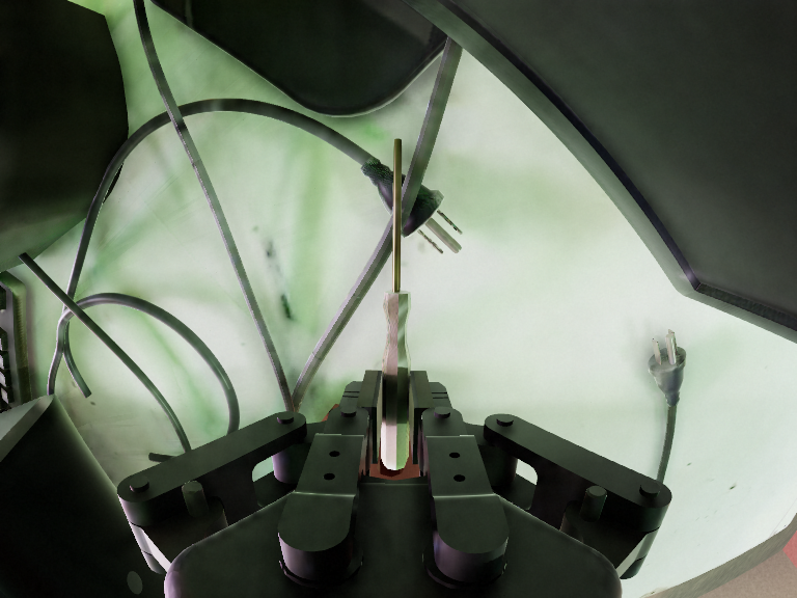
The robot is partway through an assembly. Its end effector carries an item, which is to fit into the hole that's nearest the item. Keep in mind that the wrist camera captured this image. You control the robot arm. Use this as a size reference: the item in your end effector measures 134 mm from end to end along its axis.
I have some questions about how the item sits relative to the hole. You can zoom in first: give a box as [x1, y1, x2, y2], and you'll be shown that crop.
[320, 380, 470, 530]
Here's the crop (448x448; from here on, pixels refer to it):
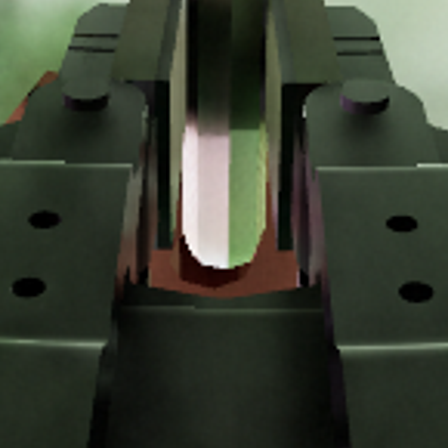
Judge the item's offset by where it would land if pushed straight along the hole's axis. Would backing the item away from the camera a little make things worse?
No
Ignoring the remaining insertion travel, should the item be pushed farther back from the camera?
Yes.
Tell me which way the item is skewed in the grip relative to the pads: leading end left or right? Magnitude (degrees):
0 degrees
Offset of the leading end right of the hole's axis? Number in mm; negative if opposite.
+1.9
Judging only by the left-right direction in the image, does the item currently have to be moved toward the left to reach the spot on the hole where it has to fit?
Yes
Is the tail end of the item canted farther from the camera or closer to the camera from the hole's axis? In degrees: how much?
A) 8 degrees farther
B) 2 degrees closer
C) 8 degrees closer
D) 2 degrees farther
A
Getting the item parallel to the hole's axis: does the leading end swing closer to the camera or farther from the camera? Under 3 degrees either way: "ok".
Farther
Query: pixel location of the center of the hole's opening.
(210, 258)
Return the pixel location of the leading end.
(223, 248)
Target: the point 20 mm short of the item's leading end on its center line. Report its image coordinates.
(224, 131)
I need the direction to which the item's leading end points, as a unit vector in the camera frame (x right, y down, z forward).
[-0.01, 0.98, 0.17]
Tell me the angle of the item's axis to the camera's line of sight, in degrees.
56
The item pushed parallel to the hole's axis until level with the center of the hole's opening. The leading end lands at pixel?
(223, 287)
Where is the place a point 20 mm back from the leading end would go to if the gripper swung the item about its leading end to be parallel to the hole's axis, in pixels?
(223, 142)
